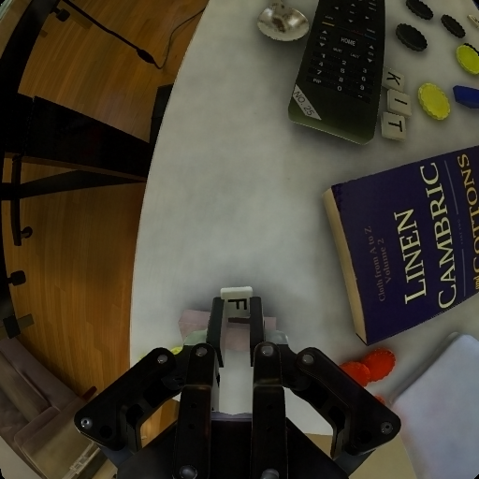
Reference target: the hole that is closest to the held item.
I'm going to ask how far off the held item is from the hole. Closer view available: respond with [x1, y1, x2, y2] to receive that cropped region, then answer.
[190, 250, 290, 350]
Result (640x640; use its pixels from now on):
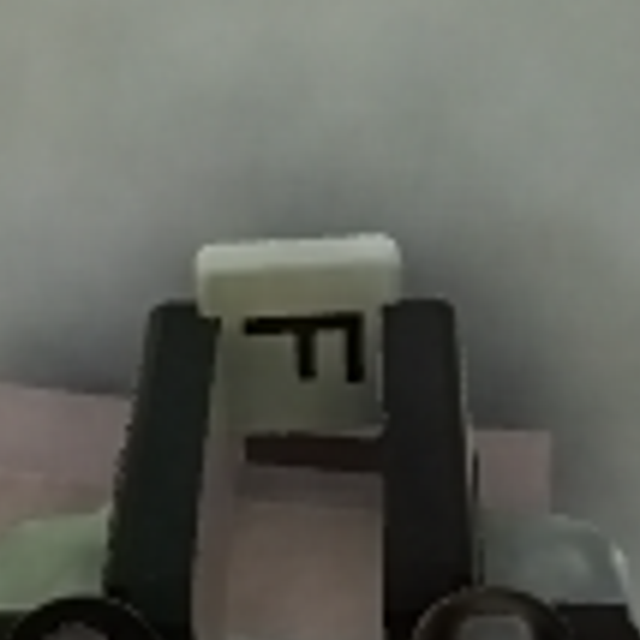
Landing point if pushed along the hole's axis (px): (307, 491)
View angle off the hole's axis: 48.0 deg
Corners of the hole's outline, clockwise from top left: (242, 427), (426, 442), (420, 477), (230, 461)
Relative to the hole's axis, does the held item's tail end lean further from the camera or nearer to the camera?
Further
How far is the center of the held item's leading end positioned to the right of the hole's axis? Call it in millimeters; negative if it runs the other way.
-2.4
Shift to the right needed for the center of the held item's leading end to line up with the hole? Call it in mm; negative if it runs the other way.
2.4
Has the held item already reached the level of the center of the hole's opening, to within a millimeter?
No
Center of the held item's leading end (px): (304, 423)
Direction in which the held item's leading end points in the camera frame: [0.03, 0.97, 0.23]
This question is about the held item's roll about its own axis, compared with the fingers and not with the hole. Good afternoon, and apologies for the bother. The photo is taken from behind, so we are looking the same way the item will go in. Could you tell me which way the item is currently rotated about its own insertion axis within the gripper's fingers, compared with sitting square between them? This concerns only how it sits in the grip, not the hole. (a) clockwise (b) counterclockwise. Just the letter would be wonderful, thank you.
b
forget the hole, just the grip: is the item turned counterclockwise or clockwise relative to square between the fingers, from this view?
counterclockwise
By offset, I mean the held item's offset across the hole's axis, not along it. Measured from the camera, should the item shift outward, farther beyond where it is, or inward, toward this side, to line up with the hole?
Outward
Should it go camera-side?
No.
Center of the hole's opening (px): (329, 452)
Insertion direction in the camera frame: [0.03, 0.93, 0.37]
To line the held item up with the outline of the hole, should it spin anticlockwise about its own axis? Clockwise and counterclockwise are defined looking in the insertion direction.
No
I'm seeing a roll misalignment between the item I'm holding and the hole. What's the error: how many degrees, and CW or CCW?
14.2° CCW
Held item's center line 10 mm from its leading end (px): (300, 335)
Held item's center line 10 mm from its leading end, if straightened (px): (300, 344)
